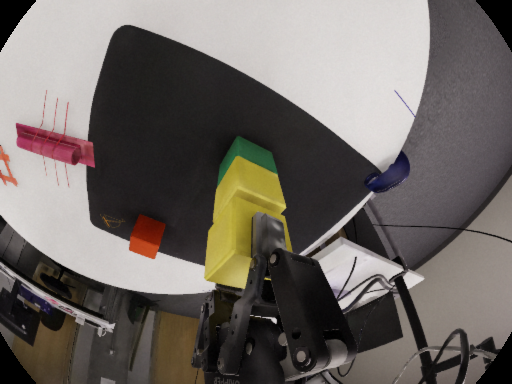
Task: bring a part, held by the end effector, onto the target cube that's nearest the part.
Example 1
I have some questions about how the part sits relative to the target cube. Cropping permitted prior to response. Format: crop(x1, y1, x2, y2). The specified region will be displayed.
crop(190, 170, 320, 300)
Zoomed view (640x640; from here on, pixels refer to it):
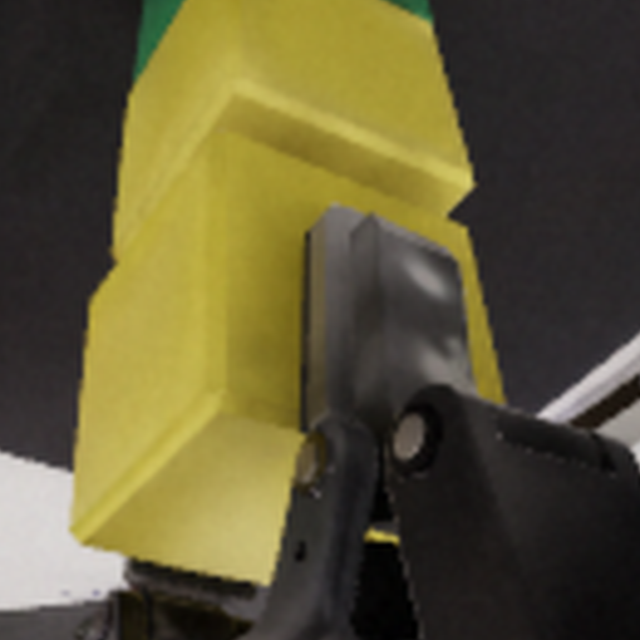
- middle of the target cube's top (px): (288, 229)
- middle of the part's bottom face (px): (274, 262)
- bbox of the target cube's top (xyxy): [109, 85, 478, 338]
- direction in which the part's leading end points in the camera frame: [-0.07, -0.65, 0.76]
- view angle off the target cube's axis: 47.3°
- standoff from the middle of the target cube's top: 5.6 mm
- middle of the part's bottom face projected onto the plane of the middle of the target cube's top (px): (273, 239)

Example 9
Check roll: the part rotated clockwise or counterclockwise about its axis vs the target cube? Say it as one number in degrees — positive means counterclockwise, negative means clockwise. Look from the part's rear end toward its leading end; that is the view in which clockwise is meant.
-0.8

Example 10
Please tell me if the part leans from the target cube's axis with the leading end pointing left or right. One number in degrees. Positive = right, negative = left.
0.2

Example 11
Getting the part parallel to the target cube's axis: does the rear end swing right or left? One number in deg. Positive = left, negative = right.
-0.2

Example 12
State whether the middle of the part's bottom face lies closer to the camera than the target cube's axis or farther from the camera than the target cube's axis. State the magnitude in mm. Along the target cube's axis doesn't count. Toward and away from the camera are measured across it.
2.3 mm farther

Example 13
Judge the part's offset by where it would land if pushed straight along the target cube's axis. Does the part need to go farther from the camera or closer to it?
Closer to the camera, by 2.3 mm.

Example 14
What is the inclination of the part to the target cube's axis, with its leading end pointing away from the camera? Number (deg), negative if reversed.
-0.4

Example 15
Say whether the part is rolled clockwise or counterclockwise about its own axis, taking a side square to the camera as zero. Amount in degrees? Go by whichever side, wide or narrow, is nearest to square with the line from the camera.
32.0° clockwise
